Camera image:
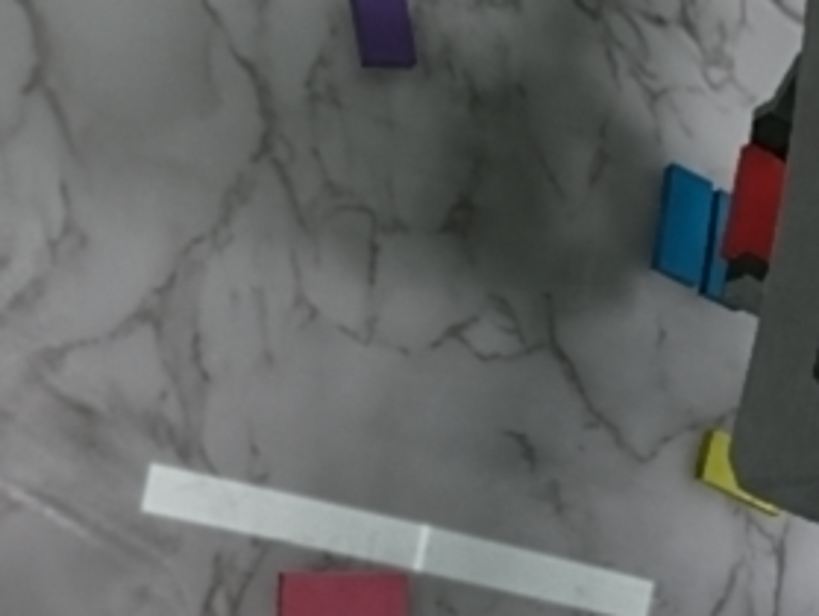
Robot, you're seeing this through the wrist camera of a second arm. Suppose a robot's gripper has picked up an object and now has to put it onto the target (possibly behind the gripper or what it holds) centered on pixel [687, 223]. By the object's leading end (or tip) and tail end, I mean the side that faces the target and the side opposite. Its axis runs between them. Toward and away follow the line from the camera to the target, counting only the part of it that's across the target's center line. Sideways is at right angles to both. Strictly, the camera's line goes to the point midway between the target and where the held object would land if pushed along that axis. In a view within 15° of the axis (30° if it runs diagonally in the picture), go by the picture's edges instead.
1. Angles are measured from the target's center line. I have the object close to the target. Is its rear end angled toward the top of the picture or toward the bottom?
Bottom
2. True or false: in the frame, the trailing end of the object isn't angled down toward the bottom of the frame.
False
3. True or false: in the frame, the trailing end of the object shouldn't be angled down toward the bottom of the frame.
True
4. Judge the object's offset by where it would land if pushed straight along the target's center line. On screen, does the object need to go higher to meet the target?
Yes
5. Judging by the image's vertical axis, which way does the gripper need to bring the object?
Up
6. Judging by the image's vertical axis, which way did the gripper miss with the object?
Down
